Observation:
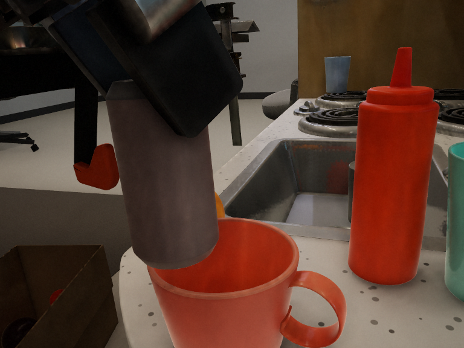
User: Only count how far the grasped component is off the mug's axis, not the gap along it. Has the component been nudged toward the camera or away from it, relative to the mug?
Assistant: Toward it
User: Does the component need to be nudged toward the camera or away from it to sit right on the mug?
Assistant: Away from it
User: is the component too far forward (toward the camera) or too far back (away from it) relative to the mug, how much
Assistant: too far forward, 18.7 mm
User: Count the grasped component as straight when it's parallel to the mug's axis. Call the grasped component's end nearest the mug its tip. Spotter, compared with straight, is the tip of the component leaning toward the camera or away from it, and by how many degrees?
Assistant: Toward the camera, 2°
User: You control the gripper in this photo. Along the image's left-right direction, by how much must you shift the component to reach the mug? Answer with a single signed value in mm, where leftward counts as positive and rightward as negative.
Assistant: -15.7 mm
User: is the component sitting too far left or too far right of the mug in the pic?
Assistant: too far left
